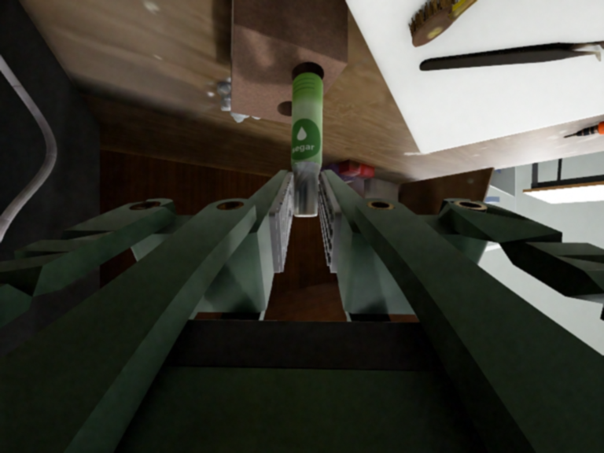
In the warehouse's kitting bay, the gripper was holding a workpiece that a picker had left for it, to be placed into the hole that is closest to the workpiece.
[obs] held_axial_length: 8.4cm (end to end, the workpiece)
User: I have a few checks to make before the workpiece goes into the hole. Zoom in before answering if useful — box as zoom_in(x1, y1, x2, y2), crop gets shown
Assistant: zoom_in(190, 10, 410, 230)
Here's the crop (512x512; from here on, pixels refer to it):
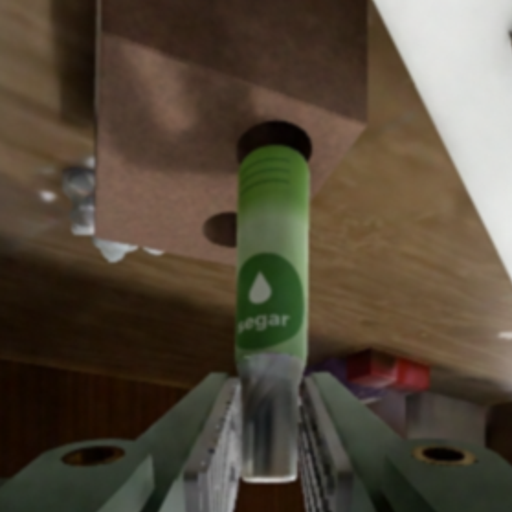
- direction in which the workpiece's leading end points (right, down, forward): [0.00, -1.00, 0.02]
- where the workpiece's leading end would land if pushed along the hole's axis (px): (273, 144)
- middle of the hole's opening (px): (273, 152)
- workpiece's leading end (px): (273, 170)
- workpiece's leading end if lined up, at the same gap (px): (273, 177)
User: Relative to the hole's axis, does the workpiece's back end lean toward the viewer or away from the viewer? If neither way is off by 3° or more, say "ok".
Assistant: ok
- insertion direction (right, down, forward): [0.00, -1.00, 0.00]
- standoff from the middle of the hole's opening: 7 mm
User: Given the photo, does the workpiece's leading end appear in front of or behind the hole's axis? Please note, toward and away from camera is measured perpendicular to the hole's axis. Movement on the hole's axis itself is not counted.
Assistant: in front
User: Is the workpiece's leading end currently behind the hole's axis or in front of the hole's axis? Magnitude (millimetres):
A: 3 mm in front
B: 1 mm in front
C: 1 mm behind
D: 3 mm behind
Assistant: A
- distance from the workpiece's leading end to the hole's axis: 3 mm
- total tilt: 1°
